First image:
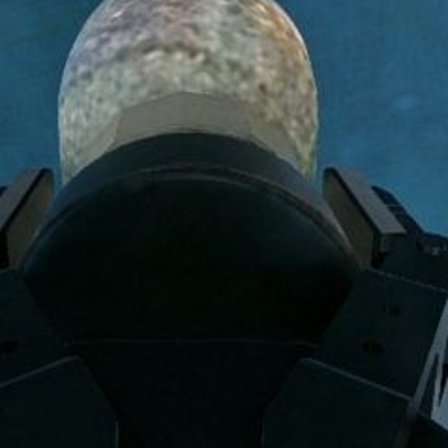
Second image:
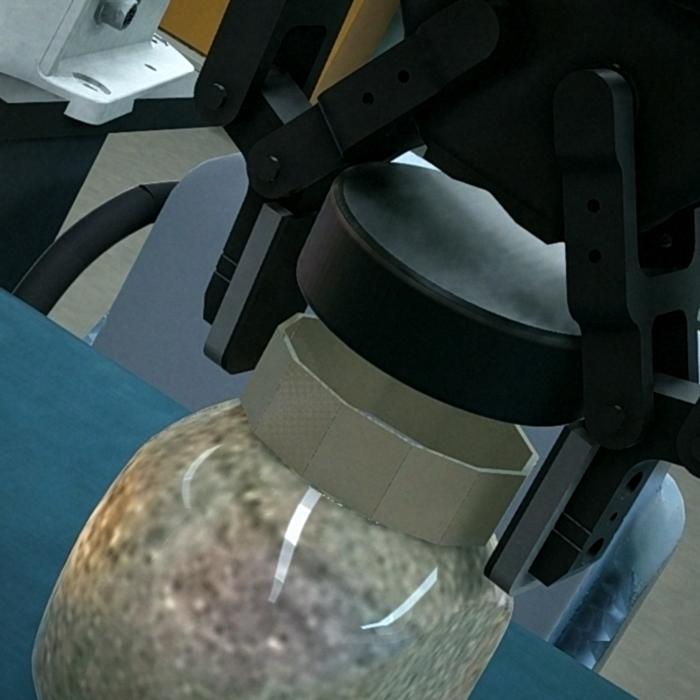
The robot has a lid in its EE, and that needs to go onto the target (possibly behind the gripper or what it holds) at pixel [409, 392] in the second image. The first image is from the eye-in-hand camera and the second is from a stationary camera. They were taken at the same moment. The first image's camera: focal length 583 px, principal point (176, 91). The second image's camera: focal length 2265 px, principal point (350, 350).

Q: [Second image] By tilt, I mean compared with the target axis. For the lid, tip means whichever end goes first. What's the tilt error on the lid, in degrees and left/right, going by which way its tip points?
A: 2.9° right
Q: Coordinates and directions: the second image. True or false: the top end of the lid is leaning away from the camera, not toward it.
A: False
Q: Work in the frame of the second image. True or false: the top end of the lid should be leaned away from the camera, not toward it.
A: True
